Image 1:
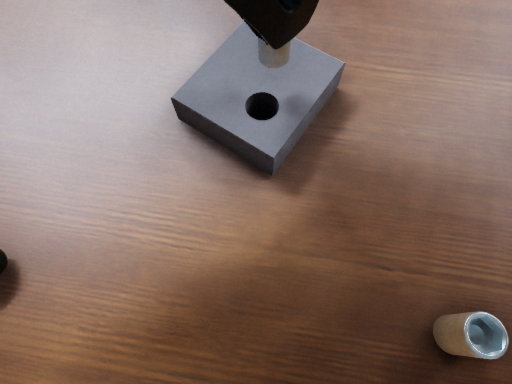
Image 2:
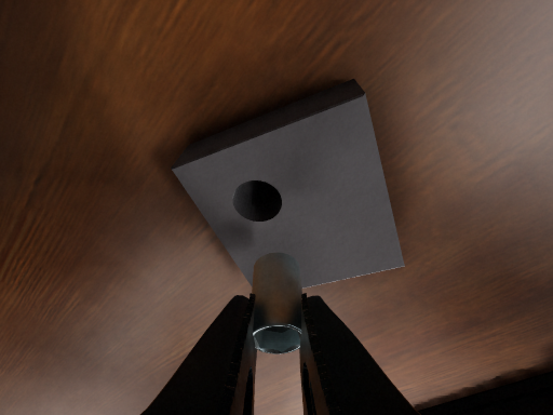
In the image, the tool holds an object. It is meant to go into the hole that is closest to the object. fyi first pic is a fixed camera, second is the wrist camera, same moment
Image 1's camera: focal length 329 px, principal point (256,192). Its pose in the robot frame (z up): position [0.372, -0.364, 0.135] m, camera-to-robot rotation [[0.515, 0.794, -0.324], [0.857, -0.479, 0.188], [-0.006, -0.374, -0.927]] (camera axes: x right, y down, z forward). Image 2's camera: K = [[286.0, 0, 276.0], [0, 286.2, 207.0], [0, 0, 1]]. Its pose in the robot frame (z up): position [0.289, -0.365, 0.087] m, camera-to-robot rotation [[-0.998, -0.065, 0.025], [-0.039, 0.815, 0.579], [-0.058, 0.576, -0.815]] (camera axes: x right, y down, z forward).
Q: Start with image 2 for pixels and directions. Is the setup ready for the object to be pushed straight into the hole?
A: Not yet. Swing the object's tail end 4° to the left, pivoting on its leading end. Shift the object 7.9 mm to the left and 9.1 mm toward the viewer. Then slide it straight in.
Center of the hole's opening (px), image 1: (262,105)
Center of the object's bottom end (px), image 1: (273,57)
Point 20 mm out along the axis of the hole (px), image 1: (262,73)
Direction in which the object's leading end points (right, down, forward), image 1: [0.03, 0.44, 0.90]
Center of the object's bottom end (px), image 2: (276,267)
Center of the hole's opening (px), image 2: (257,202)
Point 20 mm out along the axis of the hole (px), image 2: (247,248)
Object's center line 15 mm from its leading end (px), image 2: (277,317)
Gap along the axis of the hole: 16.4 mm
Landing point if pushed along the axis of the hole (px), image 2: (279,228)
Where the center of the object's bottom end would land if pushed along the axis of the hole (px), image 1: (272,85)
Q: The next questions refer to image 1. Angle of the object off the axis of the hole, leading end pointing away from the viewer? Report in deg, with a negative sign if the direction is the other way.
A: -4
